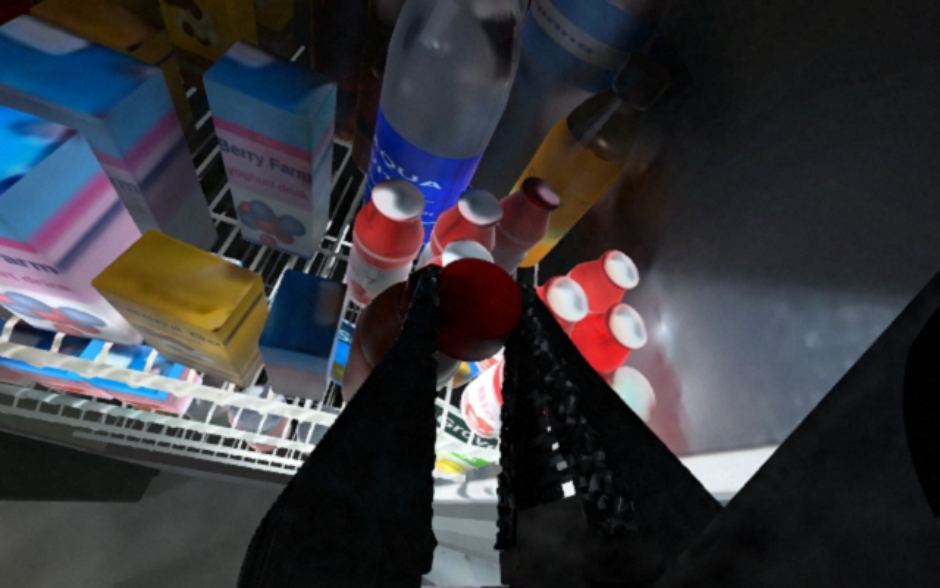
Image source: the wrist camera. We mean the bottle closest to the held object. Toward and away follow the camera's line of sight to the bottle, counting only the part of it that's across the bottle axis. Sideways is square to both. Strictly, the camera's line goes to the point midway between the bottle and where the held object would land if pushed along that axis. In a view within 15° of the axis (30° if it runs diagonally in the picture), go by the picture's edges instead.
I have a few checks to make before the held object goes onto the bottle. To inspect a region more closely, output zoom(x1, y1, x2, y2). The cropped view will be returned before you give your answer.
zoom(380, 230, 590, 440)
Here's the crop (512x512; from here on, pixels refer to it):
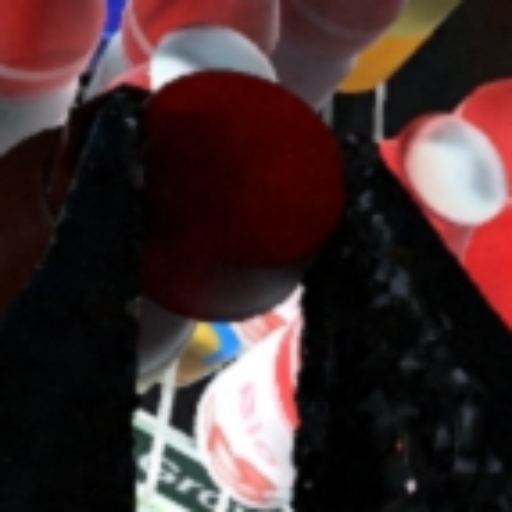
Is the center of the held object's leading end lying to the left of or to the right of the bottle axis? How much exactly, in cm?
right, 1.3 cm
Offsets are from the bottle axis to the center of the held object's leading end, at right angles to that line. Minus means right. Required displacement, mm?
13 mm
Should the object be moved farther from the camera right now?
Yes
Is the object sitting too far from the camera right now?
No
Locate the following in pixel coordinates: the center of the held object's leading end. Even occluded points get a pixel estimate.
(209, 217)
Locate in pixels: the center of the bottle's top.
(144, 152)
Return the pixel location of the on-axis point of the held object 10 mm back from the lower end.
(230, 182)
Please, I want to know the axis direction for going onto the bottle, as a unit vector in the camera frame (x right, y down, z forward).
[-0.36, 0.47, 0.81]
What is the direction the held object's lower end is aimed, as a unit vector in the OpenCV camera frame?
[-0.28, 0.51, 0.81]
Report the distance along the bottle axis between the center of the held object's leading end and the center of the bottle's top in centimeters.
0.5 cm
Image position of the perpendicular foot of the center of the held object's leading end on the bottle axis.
(153, 137)
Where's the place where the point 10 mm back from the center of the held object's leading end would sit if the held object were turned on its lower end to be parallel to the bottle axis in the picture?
(236, 185)
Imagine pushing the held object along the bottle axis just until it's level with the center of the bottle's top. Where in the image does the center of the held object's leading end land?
(198, 230)
